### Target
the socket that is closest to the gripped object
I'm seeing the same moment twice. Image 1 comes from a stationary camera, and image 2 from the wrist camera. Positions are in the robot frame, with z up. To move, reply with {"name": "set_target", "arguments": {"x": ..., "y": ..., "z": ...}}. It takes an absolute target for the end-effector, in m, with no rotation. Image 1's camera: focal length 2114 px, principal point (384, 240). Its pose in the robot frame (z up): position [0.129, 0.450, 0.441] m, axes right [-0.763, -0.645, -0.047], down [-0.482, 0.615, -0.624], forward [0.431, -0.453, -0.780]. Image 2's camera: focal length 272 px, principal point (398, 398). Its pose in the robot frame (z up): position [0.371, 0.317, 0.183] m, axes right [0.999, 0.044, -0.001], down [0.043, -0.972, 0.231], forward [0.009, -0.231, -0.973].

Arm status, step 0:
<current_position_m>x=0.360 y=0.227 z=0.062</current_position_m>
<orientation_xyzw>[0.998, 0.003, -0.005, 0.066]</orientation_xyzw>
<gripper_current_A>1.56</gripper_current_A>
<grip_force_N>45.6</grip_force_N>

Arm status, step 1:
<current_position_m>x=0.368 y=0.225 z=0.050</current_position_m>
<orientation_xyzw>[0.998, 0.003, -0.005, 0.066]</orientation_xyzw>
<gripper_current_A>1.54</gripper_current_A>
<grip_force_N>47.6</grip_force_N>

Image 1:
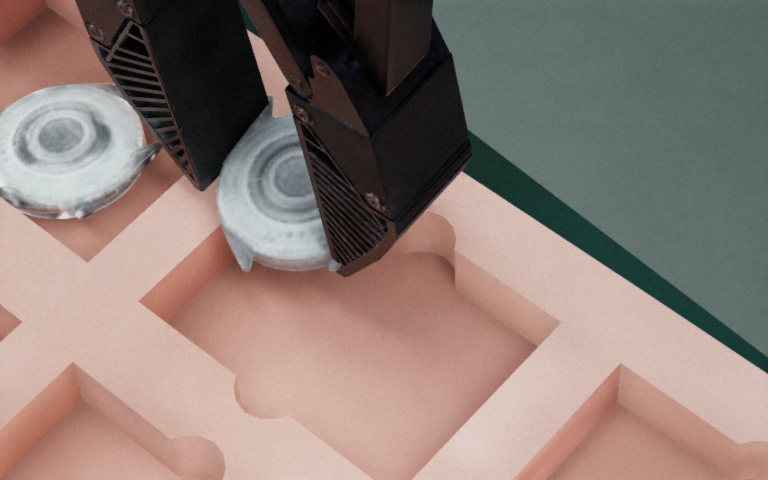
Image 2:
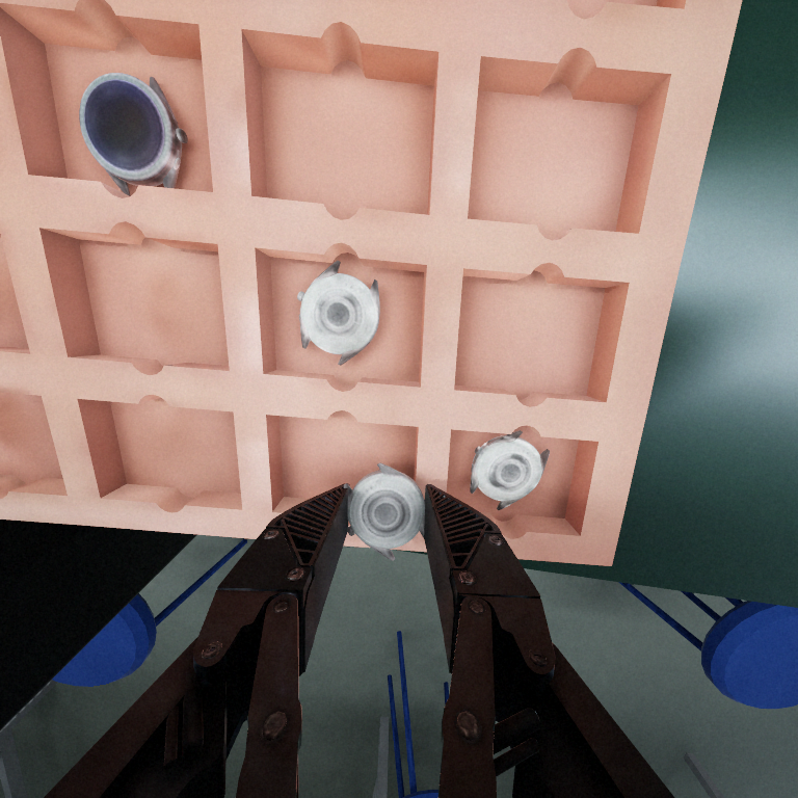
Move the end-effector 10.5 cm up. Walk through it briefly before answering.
Now at x=0.368 y=0.225 z=0.050
Move by x=0.000 y=0.000 z=0.105
x: 0.368 + 0.000 = 0.368
y: 0.225 + 0.000 = 0.225
z: 0.050 + 0.105 = 0.155
=> {"name": "set_target", "arguments": {"x": 0.368, "y": 0.225, "z": 0.155}}
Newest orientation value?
[0.998, 0.003, -0.005, 0.066]
